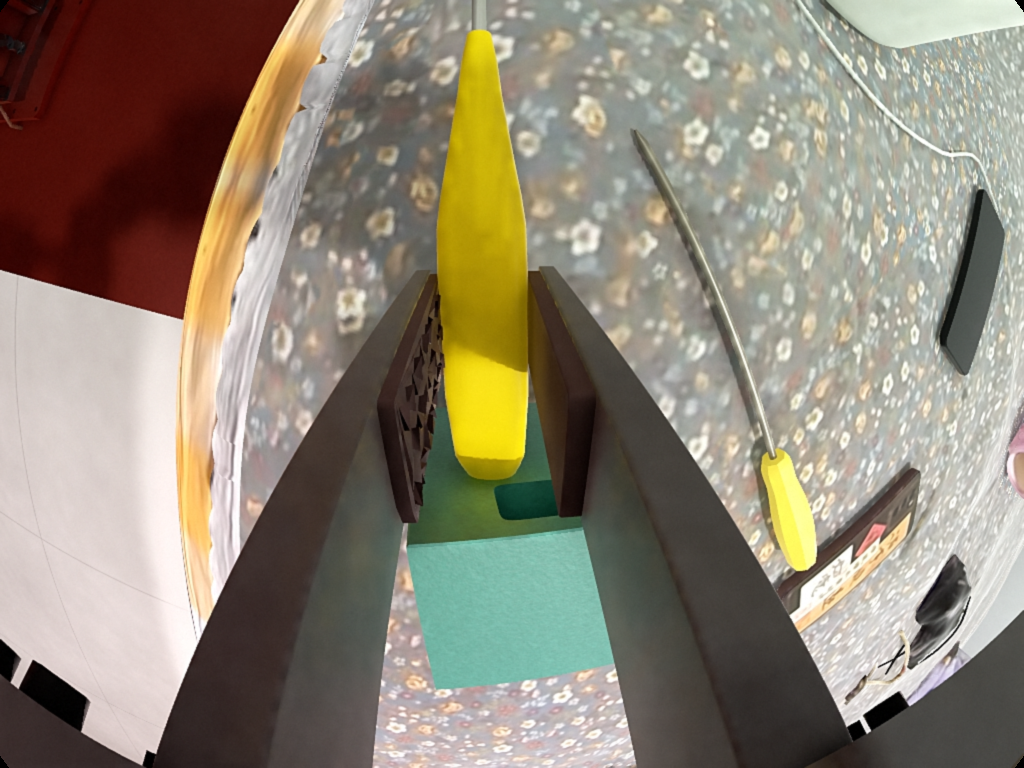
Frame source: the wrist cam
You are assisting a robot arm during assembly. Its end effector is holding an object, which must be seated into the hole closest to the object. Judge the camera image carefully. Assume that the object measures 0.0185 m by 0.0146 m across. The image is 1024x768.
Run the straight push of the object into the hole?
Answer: No. Swing the object's tail end 10.8° farther from the camera, pivoting on its leading end. Turn it 11.0° counterclockwise, as seen from its tail end. Move the object 11.7 mm right and 12.9 mm closer to the camera. Then slide it straight in.
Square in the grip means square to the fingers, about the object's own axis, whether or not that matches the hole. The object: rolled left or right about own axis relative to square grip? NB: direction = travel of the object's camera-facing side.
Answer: left
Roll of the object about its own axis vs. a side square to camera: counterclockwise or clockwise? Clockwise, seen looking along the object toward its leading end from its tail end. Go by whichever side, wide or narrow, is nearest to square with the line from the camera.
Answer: clockwise
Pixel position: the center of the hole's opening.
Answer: (540, 497)
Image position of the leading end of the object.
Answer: (491, 467)
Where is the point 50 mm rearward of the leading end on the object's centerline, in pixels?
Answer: (484, 272)
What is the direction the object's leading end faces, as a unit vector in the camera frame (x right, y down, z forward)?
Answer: [0.01, 0.89, 0.45]
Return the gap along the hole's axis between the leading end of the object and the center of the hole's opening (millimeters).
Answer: 1.7 mm
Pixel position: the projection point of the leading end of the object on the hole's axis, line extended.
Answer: (540, 491)
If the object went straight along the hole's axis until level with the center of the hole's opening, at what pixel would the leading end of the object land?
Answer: (491, 473)
